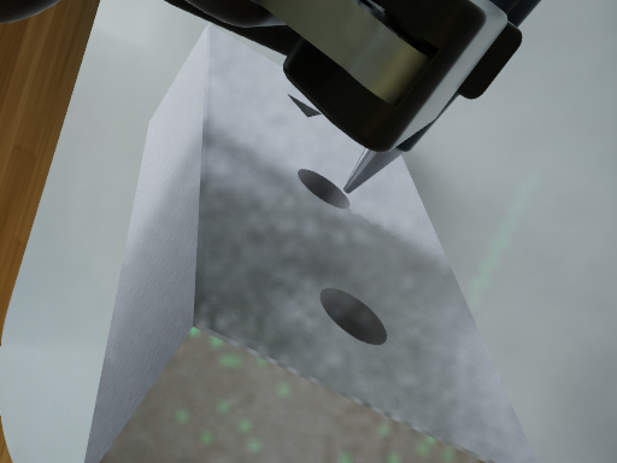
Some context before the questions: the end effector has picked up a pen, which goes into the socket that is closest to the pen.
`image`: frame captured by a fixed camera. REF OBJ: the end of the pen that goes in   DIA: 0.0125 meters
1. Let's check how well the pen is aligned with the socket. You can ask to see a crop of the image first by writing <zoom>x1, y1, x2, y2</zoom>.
<zoom>270, 130, 400, 260</zoom>
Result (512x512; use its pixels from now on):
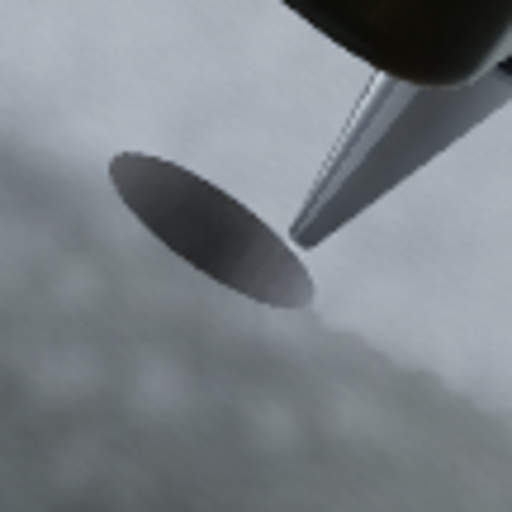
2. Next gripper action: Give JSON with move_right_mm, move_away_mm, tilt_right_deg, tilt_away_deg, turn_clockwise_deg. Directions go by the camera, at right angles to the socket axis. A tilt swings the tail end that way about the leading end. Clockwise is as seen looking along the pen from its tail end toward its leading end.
{"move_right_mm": -5.5, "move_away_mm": 4.0, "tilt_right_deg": -5, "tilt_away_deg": -6, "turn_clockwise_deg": 0}
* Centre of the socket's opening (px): (213, 230)
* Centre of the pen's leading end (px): (296, 243)
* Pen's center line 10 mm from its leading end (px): (386, 139)
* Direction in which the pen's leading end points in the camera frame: [-0.63, 0.73, 0.27]
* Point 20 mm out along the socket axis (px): (367, 12)
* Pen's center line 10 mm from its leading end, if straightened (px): (375, 134)
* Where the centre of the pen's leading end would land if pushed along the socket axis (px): (264, 288)
